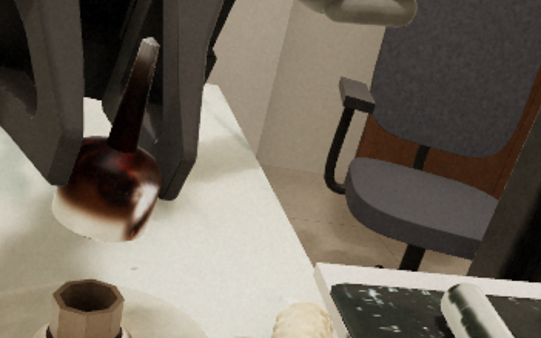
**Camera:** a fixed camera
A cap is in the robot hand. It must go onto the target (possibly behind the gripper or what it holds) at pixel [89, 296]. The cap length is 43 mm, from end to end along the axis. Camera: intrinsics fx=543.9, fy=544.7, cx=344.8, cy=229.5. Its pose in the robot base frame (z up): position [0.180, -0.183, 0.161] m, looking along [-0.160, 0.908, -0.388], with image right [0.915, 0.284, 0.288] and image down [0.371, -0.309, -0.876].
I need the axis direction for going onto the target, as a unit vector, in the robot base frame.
[0.00, 0.00, -1.00]
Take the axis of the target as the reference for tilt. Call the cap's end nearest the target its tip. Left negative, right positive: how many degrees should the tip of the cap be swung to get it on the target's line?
6.9°
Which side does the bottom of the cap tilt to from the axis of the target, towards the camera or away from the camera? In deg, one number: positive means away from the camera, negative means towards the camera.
3.2
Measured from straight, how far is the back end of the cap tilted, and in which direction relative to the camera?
3.2°, toward the camera
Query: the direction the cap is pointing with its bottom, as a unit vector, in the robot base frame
[-0.13, -0.03, -0.99]
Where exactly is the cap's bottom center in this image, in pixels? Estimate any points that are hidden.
(100, 220)
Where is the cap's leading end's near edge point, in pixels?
(97, 244)
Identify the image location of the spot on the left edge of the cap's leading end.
(50, 209)
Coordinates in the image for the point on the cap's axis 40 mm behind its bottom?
(148, 53)
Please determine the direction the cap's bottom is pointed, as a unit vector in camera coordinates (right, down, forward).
[-0.41, 0.83, 0.38]
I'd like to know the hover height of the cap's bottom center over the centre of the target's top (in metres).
0.0209 m
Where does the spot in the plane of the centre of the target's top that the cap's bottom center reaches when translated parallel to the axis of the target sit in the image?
(90, 296)
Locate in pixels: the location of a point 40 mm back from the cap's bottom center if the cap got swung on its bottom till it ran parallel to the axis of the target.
(123, 43)
